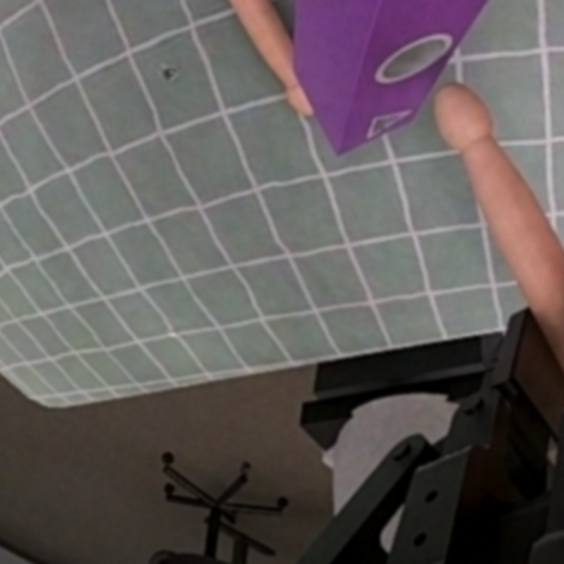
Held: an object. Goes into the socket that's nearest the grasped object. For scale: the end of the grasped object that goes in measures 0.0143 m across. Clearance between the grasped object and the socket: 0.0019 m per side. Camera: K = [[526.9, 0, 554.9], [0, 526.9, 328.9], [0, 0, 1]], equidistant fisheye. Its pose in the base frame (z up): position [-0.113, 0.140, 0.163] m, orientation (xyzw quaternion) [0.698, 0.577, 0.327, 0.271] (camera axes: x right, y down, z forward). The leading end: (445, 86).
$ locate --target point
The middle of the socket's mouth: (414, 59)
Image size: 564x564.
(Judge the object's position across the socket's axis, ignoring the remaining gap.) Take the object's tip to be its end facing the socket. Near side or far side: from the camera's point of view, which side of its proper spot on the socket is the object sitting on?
Far side
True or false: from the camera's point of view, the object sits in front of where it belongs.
False
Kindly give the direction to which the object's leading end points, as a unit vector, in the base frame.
[-0.71, -0.29, -0.64]
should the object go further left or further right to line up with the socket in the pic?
further left
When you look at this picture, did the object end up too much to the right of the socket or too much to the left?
right
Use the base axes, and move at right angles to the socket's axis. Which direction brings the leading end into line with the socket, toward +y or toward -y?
-y
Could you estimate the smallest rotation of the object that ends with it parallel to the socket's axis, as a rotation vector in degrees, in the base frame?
[-2, 5, 0]
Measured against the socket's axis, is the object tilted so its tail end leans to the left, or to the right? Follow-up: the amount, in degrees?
left, 1 degree
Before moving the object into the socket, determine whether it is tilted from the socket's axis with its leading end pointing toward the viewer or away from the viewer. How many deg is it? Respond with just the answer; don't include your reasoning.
away, 5 degrees
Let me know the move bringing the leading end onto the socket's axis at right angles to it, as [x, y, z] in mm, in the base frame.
[-4.3, -3.3, 7.6]
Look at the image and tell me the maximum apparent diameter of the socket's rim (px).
70 px
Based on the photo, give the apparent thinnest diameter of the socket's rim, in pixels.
23 px
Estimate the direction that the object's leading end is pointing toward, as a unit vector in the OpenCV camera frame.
[-0.46, -0.88, -0.14]
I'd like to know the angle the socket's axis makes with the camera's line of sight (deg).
70 degrees
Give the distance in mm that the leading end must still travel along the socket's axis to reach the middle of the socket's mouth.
8.6 mm
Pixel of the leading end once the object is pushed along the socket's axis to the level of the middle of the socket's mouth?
(431, 60)
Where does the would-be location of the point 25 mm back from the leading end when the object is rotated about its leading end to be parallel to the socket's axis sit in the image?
(488, 163)
